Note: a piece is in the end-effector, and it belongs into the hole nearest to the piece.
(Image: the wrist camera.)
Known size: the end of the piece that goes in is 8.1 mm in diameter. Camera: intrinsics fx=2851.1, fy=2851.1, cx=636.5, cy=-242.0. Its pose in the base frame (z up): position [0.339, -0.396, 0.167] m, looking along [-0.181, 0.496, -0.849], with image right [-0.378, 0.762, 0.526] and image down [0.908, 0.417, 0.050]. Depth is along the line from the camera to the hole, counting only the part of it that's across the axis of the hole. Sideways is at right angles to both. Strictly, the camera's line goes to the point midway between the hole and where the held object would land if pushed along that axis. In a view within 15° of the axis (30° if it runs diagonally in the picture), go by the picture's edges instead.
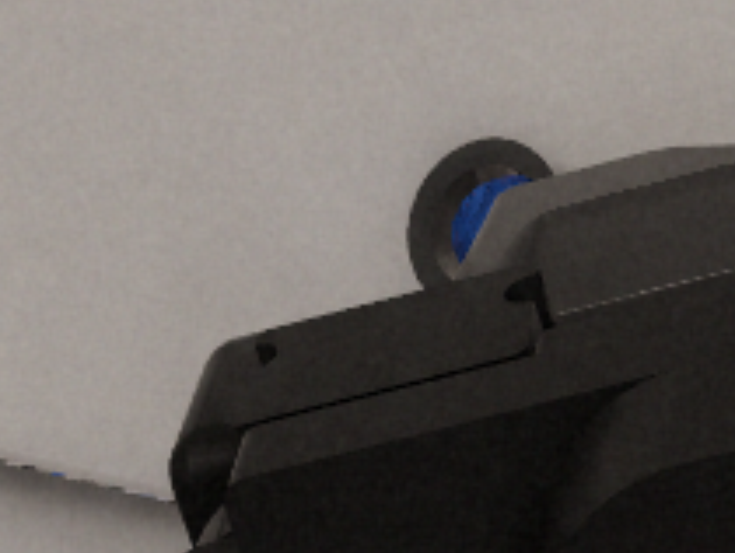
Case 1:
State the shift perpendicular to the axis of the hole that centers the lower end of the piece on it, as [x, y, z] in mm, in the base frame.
[0.3, 0.3, 0.0]
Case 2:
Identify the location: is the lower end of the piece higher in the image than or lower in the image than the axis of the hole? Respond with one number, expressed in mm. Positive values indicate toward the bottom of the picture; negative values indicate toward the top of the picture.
-0.3
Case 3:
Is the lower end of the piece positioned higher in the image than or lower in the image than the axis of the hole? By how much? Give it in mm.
Higher, 0.3 mm
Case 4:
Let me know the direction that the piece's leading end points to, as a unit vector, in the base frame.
[-0.13, 0.22, -0.97]
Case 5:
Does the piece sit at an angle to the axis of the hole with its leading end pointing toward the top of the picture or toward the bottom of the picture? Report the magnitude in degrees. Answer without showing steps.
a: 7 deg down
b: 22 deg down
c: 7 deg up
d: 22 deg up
c
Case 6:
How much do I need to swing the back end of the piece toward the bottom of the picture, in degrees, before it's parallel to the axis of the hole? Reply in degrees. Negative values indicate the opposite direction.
-7
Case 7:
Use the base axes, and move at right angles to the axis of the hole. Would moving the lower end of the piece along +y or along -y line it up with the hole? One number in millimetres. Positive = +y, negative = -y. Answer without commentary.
0.3
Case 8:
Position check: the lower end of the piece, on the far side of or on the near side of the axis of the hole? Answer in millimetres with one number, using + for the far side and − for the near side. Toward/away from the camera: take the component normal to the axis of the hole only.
-0.3
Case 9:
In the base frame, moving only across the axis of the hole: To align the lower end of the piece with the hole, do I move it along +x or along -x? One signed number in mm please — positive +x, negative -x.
0.3
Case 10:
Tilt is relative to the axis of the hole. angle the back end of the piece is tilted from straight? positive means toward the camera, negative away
+13°
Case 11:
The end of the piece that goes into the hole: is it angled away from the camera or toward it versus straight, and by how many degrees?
Away from the camera, 13°
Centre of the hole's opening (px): [487, 226]
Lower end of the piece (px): [508, 230]
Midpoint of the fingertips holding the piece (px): [626, 278]
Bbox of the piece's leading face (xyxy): [451, 172, 565, 288]
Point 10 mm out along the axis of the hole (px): [558, 254]
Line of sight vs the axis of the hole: 31 deg
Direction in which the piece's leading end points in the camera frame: [-0.29, -0.07, 0.95]
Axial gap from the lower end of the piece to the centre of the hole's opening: 3.4 mm
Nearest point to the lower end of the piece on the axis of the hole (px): [510, 235]
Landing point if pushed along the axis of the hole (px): [485, 221]
